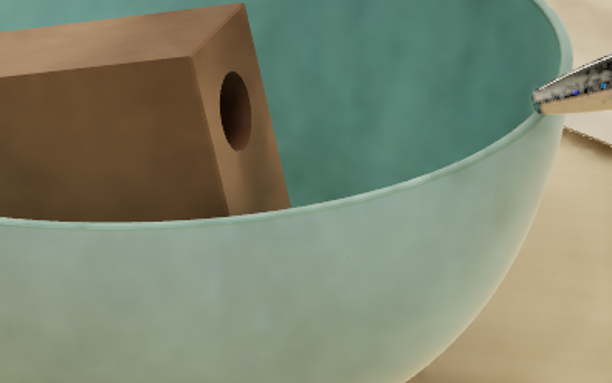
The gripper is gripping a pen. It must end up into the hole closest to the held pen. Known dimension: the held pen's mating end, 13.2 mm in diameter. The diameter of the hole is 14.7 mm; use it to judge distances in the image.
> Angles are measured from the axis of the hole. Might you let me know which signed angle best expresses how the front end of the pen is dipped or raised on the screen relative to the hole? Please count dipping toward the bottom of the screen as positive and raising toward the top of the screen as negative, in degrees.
+10°
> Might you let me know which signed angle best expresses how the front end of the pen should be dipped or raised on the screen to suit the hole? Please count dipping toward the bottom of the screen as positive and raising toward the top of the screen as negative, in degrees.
-10°
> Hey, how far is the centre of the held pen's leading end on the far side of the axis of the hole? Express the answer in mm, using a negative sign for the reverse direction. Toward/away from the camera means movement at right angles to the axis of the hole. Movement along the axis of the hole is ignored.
4.1
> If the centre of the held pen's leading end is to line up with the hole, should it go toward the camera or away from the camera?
Toward
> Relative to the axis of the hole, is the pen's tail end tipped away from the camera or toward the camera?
Away
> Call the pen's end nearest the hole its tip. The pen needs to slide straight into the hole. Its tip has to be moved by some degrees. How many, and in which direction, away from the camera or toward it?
7 degrees, away from the camera.
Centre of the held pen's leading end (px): (533, 103)
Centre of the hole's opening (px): (235, 111)
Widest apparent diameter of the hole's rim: 80 px
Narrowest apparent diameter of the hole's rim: 31 px
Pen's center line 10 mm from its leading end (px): (591, 87)
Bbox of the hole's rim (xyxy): [219, 71, 251, 151]
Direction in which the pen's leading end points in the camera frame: [-0.91, 0.25, 0.32]
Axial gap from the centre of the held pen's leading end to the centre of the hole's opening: 53.7 mm
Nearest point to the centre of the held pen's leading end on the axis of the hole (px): (525, 83)
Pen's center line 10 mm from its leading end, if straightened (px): (591, 97)
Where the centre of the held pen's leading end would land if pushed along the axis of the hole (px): (246, 129)
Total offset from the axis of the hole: 5.4 mm
